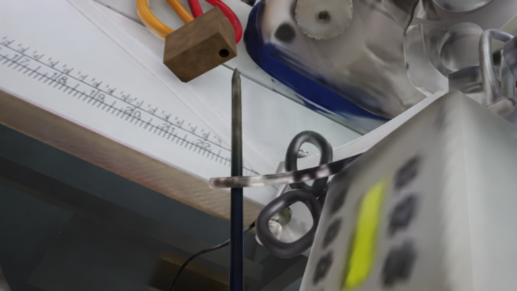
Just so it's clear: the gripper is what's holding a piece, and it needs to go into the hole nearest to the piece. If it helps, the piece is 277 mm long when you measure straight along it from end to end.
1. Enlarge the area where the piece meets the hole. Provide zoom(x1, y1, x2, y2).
zoom(200, 20, 300, 120)
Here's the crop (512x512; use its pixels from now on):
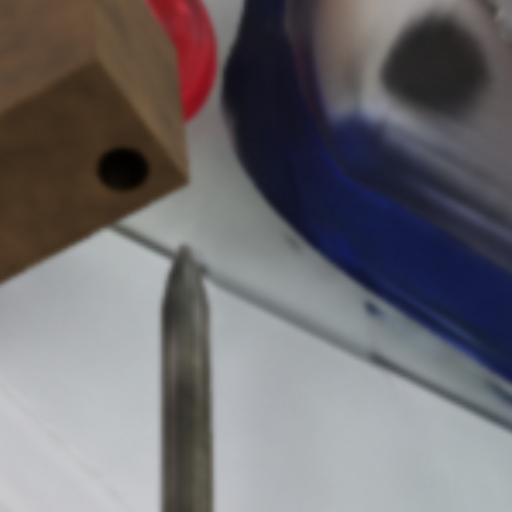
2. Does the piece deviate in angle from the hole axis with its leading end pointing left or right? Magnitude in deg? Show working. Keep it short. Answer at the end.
Leading end at [185, 247]
30 mm back along its center line: [182, 412]
If it were straight, that would be at [200, 405]
The difference has a component of 18.7 px left
At about 8.1 px/mm, that's 18.7 / 8.1 = 2.3 mm
Its rear end leans asin(2.3 / 30) = 4° that way, so its leading end points right
Answer: right, 4°
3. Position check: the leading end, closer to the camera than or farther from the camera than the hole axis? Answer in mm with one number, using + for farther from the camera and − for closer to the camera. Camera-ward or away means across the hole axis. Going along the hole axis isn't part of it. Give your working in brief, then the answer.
Leading end at [185, 247], hole at [123, 169]
Gap along the axis ≈ 21.3 mm
Pushed straight in, it lands at [175, 149]
Its miss has a component of 16.2 px closer to the camera
Scale that way ≈ 5.94 px/mm
Offset = 16.2 / 5.94 = 2.7 mm
Answer: -2.7
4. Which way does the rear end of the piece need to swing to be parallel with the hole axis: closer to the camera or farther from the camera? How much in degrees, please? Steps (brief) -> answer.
Leading end at [185, 247]
30 mm back along its center line: [182, 412]
If it were straight, that would be at [200, 405]
The difference has a component of 6.7 px farther from the camera
At about 5.9 px/mm, that's 6.7 / 5.9 = 1.1 mm
Its rear end leans asin(1.1 / 30) = 2° that way, so its leading end points closer to the camera
Answer: closer, 2°
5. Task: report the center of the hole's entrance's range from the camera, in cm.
26.1 cm
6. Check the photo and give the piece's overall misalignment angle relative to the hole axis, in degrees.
5°
